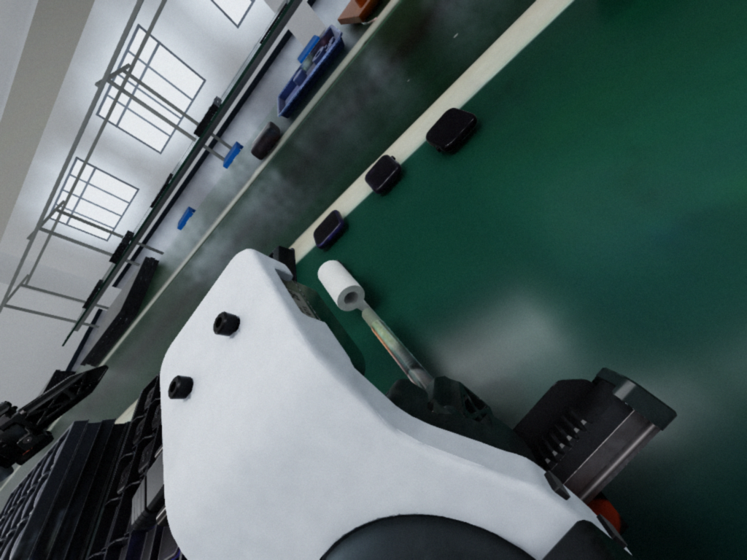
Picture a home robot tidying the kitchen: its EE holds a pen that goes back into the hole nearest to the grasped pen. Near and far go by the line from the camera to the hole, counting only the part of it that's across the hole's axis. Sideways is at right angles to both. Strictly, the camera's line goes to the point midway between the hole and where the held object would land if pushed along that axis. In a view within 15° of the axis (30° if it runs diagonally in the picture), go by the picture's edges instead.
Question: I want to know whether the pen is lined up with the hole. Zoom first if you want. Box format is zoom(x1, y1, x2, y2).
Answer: zoom(320, 260, 420, 360)
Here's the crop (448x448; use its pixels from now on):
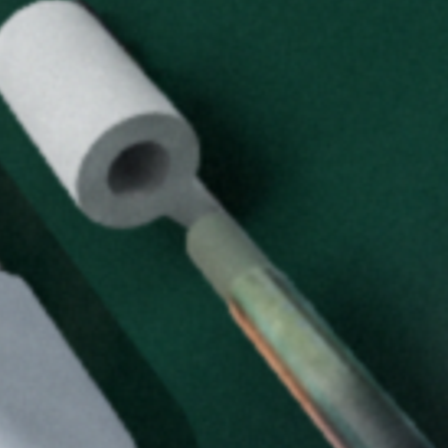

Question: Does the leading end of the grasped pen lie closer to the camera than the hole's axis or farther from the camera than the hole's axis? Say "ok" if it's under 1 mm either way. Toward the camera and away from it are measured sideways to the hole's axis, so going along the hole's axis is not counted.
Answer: Farther

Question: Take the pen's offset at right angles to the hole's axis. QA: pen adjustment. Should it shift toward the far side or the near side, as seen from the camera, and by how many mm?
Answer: Near side, 4.0 mm

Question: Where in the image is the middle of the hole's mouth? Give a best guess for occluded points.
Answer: (139, 171)

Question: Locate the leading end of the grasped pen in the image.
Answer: (208, 233)

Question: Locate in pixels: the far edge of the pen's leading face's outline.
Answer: (220, 249)

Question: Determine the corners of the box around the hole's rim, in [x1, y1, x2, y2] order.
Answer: [107, 141, 170, 200]

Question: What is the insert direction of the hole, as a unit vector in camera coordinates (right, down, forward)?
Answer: [-0.47, -0.47, 0.75]

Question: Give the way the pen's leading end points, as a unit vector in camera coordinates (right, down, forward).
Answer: [-0.47, -0.47, 0.75]

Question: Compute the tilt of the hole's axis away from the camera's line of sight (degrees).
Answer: 41

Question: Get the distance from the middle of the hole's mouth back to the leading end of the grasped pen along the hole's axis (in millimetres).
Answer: 19.7

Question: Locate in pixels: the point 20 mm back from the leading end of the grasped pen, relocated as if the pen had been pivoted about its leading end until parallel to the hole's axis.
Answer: (263, 302)

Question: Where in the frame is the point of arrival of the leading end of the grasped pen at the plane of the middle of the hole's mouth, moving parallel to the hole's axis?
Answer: (160, 174)

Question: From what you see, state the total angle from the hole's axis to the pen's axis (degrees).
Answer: 0
